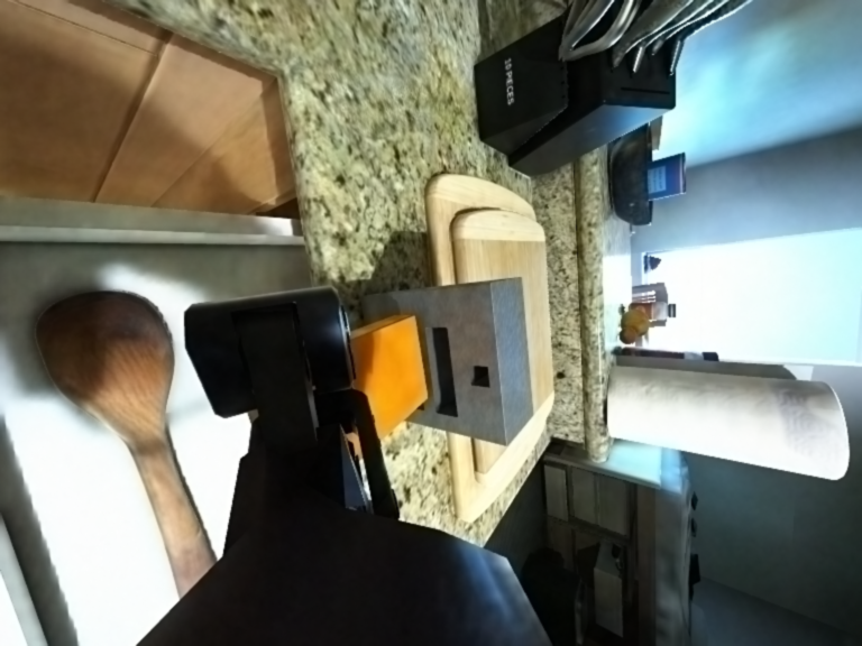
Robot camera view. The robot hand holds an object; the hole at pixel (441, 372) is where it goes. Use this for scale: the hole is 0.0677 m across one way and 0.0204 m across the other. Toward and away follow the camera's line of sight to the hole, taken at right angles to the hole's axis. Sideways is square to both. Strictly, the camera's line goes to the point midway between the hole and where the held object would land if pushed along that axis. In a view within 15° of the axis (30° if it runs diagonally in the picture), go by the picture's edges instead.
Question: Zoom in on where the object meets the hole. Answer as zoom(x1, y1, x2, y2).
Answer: zoom(300, 250, 510, 460)
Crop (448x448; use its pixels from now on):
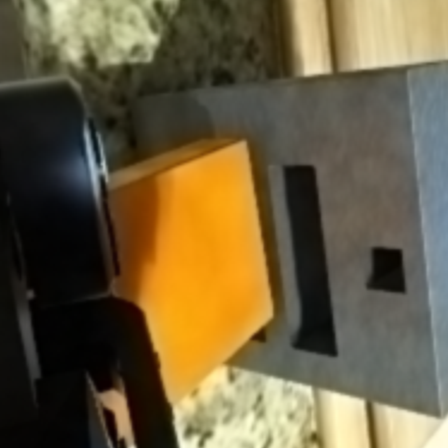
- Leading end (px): [239, 228]
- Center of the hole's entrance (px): [302, 261]
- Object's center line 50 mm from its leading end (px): [145, 287]
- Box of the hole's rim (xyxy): [267, 165, 338, 357]
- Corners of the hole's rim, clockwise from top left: [267, 165], [314, 165], [338, 357], [290, 348]
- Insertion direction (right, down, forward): [0.61, -0.18, 0.77]
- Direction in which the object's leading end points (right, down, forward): [0.49, -0.25, 0.83]
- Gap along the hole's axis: 8.5 mm
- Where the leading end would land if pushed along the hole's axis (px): [254, 222]

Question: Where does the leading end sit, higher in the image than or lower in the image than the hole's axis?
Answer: Higher

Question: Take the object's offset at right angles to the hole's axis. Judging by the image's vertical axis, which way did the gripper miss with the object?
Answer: Up

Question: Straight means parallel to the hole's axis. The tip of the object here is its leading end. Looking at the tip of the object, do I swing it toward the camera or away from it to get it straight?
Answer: Toward

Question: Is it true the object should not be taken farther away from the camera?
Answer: Yes

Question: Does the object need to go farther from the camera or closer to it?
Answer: Closer to the camera, by 13.0 mm.

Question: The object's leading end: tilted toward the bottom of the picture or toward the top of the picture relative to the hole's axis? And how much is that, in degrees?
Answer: Up, 7°

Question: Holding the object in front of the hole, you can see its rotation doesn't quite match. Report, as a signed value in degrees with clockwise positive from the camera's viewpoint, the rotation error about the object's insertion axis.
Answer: +2 degrees

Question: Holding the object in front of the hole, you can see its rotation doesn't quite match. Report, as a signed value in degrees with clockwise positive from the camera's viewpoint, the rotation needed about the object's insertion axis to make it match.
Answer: -2 degrees
